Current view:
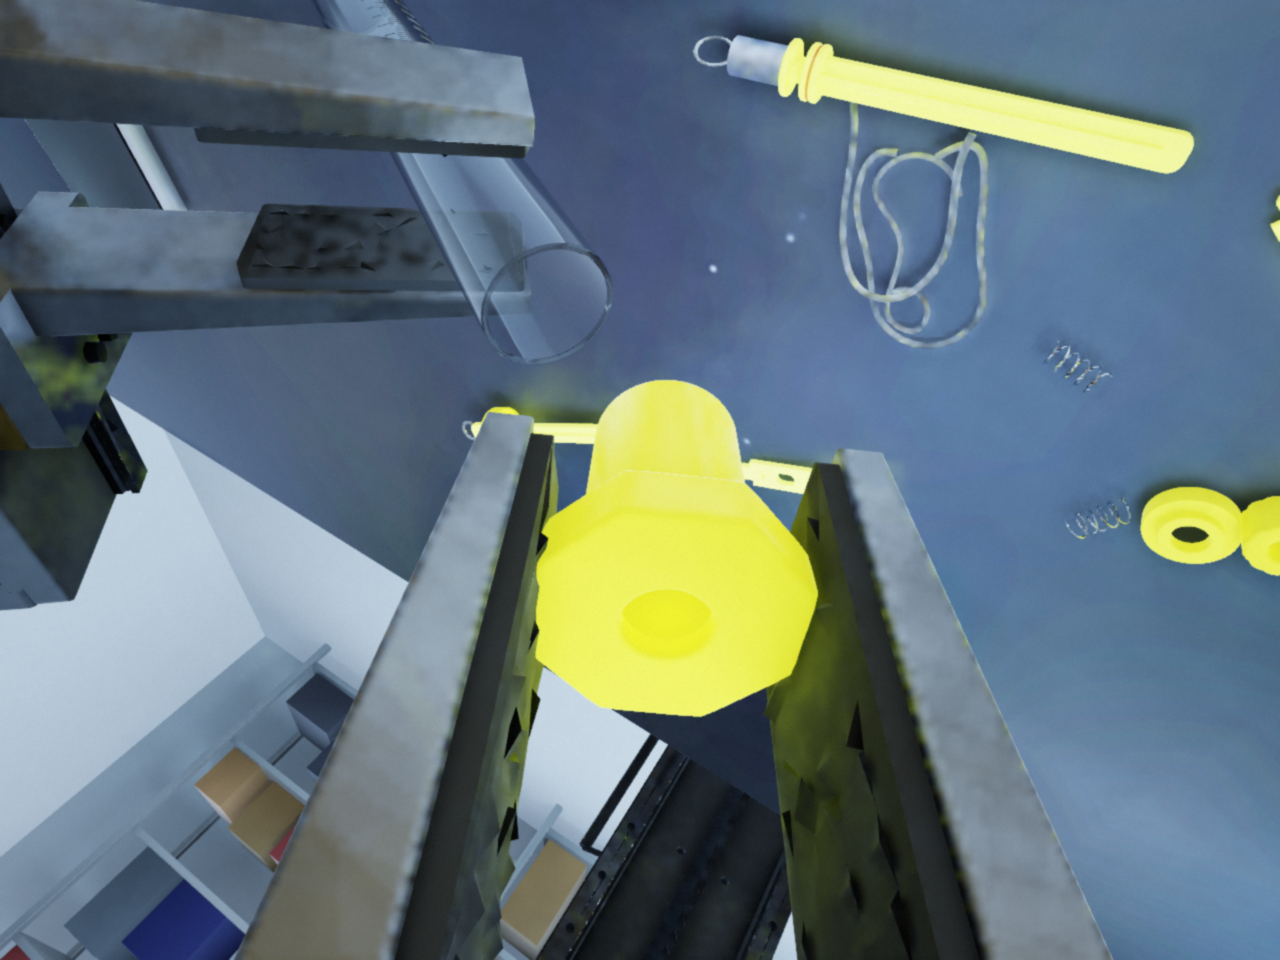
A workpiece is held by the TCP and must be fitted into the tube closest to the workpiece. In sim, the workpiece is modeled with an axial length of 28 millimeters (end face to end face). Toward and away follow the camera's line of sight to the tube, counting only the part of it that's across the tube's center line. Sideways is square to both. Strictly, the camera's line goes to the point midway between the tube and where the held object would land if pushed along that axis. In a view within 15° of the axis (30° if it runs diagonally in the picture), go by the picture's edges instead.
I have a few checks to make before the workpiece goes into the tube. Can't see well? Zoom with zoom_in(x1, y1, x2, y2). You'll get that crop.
zoom_in(400, 110, 990, 700)
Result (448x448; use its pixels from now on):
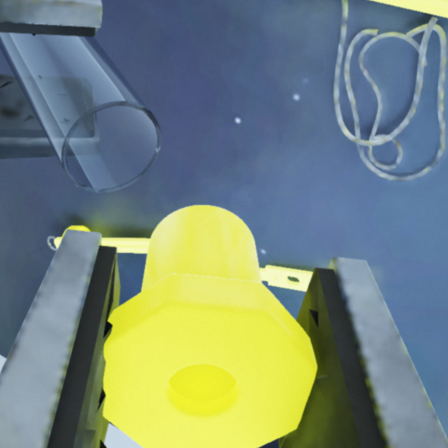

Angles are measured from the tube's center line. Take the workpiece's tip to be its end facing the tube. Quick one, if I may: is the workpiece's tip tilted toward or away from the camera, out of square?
Away

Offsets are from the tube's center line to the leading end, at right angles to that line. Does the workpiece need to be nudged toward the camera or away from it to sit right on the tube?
Toward it

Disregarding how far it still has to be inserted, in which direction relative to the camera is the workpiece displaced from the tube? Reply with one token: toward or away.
away

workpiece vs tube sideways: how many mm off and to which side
3.0 mm, right

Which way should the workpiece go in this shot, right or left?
It should go left.

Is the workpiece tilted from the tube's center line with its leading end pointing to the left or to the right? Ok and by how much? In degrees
right, 17.7 deg

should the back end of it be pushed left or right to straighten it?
right
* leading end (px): [201, 251]
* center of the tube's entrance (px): [114, 151]
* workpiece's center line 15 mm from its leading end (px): [202, 313]
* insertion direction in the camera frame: [-0.42, -0.69, 0.59]
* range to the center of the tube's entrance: 10.2 cm
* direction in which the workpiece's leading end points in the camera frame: [0.03, -0.57, 0.82]
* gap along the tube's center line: 28.3 mm
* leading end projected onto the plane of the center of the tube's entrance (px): [131, 148]
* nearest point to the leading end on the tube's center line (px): [181, 256]
